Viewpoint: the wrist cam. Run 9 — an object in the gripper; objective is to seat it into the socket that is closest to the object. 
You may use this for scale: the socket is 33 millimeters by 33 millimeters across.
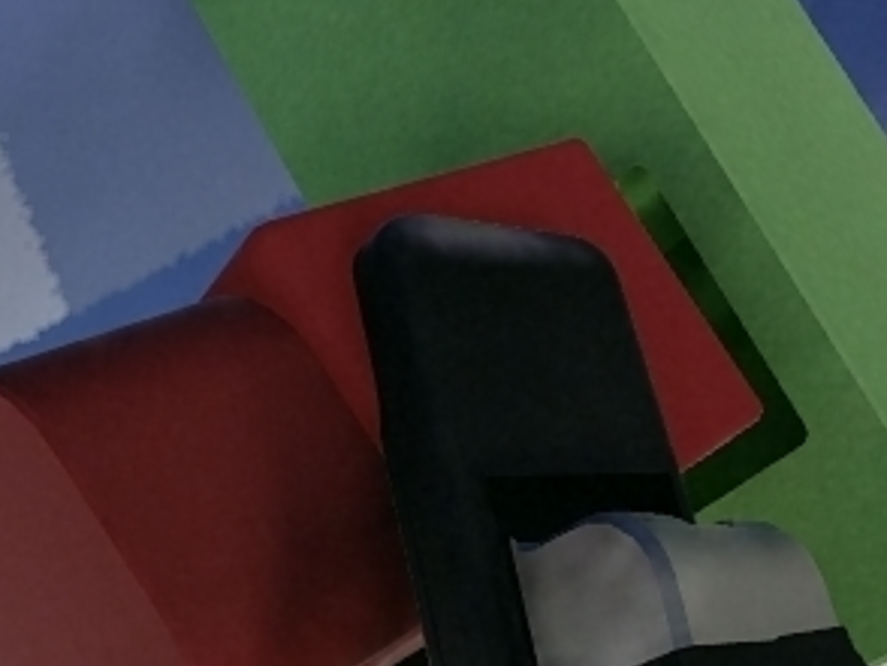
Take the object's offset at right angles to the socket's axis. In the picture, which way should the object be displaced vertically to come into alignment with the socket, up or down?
Down
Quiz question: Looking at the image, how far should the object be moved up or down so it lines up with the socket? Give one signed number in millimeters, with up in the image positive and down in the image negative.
-3.9 mm
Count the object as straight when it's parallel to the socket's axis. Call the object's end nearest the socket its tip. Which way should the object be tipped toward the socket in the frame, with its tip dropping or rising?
dropping
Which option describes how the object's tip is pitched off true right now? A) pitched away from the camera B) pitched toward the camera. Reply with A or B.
B
